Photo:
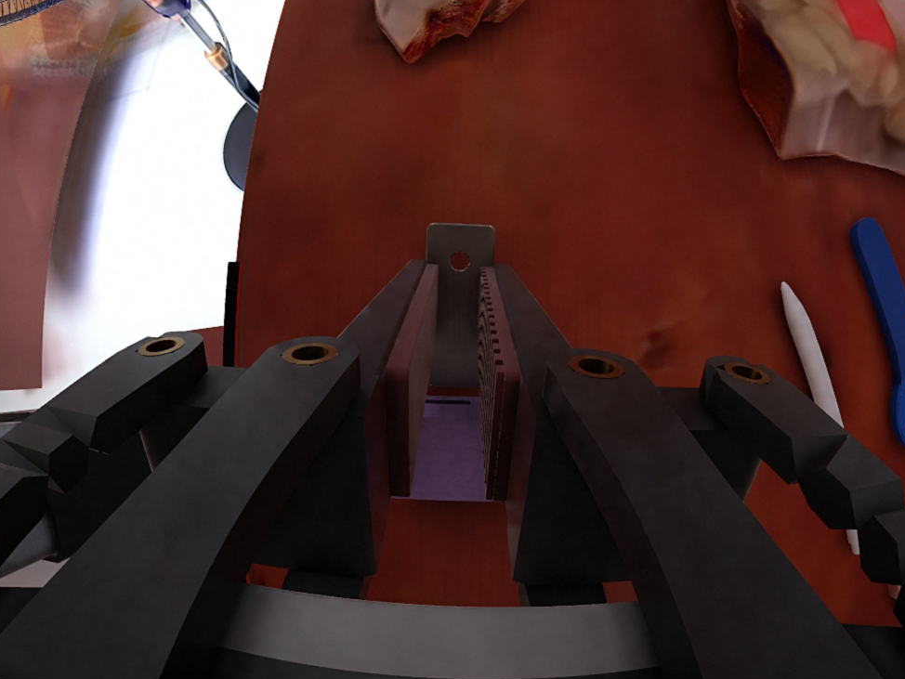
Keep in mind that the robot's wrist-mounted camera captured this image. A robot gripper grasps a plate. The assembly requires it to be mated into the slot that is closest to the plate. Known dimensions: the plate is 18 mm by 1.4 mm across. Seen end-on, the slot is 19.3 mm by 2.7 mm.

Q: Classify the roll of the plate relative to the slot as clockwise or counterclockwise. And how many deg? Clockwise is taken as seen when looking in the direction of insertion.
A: 1° clockwise
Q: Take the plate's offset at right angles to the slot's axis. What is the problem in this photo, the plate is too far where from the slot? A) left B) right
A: B
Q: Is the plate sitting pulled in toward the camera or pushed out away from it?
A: Pushed out away from the camera, 2.7 mm.
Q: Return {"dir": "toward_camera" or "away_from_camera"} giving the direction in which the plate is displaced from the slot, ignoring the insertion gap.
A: {"dir": "away_from_camera"}
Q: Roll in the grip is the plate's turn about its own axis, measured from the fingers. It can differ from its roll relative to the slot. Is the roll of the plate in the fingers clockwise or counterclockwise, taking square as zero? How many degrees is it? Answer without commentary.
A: 1° clockwise
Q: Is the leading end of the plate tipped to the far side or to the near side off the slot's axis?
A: far side
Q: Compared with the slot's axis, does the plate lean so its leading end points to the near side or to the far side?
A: far side
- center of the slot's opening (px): (437, 401)
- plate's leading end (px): (454, 386)
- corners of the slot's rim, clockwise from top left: (405, 398), (470, 400), (470, 404), (404, 402)
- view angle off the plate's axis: 61°
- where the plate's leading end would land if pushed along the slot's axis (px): (454, 398)
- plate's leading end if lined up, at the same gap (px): (437, 390)
